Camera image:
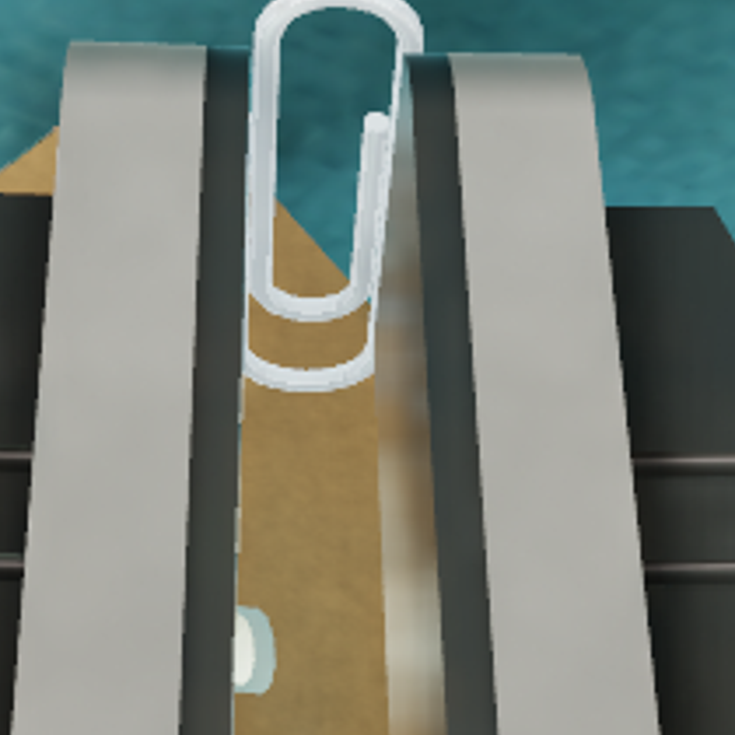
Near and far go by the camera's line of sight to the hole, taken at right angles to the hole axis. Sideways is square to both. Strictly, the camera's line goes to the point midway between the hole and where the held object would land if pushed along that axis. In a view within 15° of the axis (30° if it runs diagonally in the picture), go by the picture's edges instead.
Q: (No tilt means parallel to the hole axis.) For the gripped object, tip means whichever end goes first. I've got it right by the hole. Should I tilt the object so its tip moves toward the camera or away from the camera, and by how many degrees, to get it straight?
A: Tip toward the camera, 9°
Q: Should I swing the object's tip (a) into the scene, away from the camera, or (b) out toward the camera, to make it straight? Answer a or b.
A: b
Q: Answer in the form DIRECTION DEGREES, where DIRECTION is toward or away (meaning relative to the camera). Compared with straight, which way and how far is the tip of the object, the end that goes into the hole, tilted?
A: away 9
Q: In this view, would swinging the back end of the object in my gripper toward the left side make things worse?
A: Yes
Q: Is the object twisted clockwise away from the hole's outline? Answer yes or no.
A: Yes
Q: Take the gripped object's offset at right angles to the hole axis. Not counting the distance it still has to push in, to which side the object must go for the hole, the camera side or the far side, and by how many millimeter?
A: To the camera side, 2 mm.
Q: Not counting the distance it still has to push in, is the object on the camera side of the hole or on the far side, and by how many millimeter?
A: On the far side, 2 mm.
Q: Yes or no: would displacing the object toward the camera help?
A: Yes
